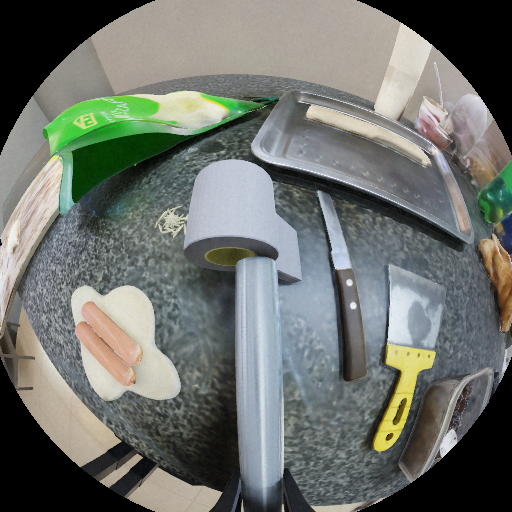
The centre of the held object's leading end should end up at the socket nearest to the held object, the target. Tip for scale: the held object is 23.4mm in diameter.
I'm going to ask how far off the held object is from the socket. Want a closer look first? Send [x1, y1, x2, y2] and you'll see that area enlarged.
[90, 220, 310, 440]
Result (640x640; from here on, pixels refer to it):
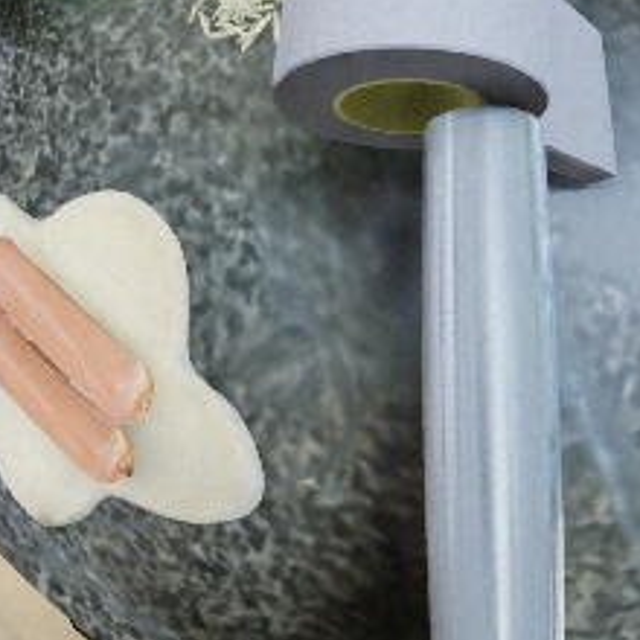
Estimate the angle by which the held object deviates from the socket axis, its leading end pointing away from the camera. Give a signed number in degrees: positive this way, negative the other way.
4.7
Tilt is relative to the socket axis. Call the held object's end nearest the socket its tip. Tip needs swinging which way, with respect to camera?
Toward the camera.
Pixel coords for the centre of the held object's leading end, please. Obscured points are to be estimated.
(483, 130)
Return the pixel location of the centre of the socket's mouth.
(410, 110)
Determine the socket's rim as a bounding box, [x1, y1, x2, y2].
[339, 82, 481, 132]
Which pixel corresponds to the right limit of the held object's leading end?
(542, 130)
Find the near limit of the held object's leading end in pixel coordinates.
(487, 104)
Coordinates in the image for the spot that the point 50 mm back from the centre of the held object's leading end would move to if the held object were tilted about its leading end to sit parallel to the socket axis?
(491, 390)
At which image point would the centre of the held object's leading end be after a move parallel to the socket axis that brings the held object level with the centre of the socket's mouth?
(483, 108)
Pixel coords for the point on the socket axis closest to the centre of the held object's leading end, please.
(409, 132)
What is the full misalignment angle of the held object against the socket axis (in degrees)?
4.8°
